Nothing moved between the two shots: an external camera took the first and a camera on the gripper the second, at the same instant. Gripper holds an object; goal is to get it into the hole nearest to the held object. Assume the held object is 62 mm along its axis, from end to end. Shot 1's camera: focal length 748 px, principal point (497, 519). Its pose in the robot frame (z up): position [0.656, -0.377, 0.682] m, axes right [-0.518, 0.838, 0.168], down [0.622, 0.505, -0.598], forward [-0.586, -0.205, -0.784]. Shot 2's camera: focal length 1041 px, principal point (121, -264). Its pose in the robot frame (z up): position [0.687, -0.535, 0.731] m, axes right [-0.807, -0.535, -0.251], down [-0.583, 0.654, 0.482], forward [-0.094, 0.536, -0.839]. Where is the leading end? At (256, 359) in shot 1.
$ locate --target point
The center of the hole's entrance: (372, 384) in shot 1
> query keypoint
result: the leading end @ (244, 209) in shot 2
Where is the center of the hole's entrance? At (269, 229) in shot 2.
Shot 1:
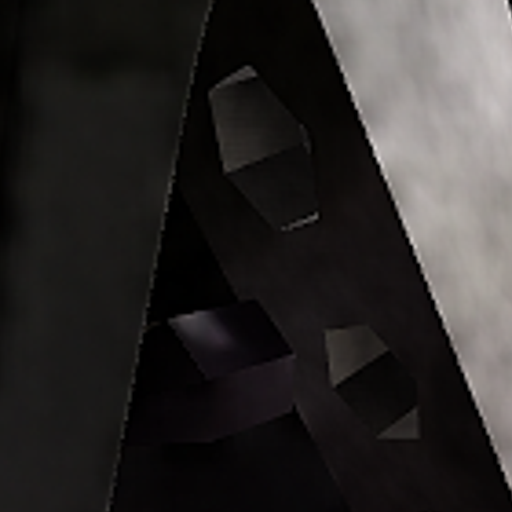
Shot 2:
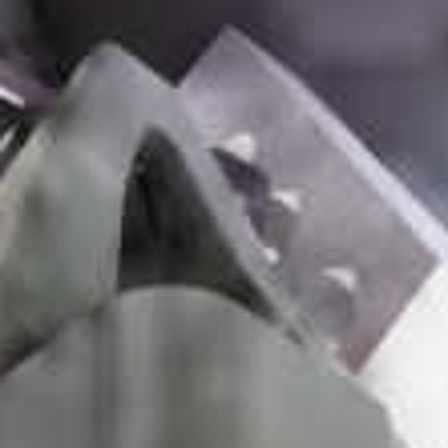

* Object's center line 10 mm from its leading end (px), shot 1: (158, 388)
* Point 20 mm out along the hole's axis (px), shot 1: (218, 491)
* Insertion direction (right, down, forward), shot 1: [0.59, -0.58, 0.57]
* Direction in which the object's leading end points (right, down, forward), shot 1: [0.60, -0.40, 0.69]
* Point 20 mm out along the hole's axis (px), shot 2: (171, 154)
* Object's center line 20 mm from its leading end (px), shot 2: (143, 150)
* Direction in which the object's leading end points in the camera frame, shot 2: [0.74, 0.57, 0.35]
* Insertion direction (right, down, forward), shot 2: [0.76, 0.64, 0.14]
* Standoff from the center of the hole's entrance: 9.5 mm
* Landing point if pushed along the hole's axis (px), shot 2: (292, 246)
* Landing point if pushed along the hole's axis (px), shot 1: (328, 316)
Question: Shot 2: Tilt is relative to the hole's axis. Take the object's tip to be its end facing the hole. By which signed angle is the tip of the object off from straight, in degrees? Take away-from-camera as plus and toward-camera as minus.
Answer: +11°
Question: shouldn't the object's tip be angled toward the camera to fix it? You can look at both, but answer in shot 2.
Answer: yes
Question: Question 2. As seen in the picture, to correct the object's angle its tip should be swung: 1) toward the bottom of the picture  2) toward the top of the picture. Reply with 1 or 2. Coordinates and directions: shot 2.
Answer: 1
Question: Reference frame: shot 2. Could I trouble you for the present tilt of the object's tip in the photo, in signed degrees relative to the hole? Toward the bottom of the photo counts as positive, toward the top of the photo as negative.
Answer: -6°
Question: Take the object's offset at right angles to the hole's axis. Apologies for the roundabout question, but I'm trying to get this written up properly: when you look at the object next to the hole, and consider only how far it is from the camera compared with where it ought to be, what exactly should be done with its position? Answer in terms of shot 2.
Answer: Move it farther from the camera
